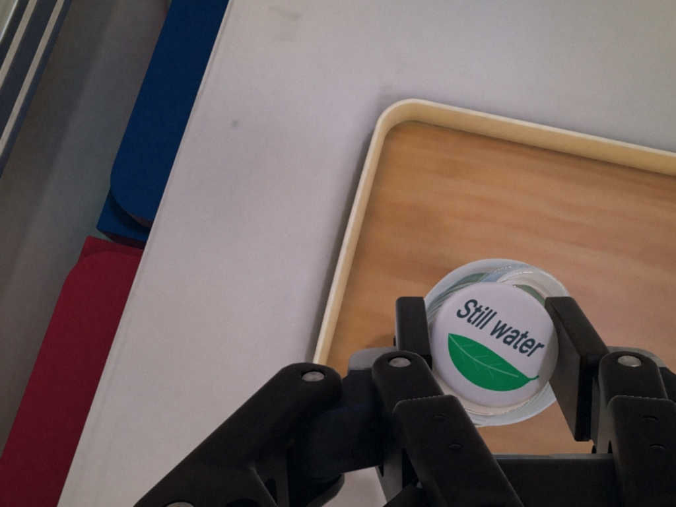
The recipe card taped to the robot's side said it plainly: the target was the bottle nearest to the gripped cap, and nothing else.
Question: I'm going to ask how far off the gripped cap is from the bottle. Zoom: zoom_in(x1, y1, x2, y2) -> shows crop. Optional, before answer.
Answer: zoom_in(310, 177, 640, 507)
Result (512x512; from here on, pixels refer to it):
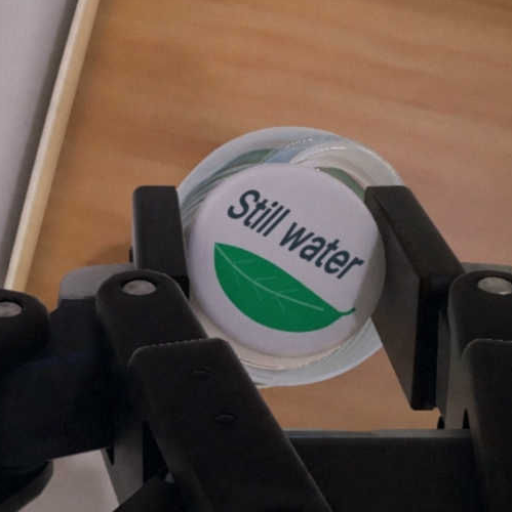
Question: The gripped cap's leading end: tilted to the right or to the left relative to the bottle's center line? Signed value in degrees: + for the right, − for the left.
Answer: 0
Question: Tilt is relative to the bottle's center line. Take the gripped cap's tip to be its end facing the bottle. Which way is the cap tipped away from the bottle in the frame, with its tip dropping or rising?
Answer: dropping
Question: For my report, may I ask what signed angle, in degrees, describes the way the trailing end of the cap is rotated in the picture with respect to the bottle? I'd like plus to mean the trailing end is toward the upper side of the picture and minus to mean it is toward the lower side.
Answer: +3°
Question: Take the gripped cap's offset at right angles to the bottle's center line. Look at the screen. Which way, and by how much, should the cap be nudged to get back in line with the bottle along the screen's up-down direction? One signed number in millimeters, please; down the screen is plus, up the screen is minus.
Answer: -14 mm
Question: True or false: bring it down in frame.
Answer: False
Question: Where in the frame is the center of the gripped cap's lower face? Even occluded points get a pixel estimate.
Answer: [273, 272]
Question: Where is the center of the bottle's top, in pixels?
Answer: [341, 206]
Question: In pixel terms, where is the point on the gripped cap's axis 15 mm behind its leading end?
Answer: [285, 257]
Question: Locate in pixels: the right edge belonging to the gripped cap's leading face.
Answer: [370, 271]
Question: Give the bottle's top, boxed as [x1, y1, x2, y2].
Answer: [272, 140, 410, 275]
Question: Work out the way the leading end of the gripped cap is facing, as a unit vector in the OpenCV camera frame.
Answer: [0.05, 0.28, 0.96]
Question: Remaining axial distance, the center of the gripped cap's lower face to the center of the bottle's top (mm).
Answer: Hard to tell when looking along the axis: about 13 to 37 mm. A look from the side would settle it.
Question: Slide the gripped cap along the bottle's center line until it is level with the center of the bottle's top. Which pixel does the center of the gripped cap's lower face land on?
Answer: [261, 282]
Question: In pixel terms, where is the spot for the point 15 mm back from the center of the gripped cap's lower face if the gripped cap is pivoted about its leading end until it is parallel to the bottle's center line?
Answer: [285, 262]
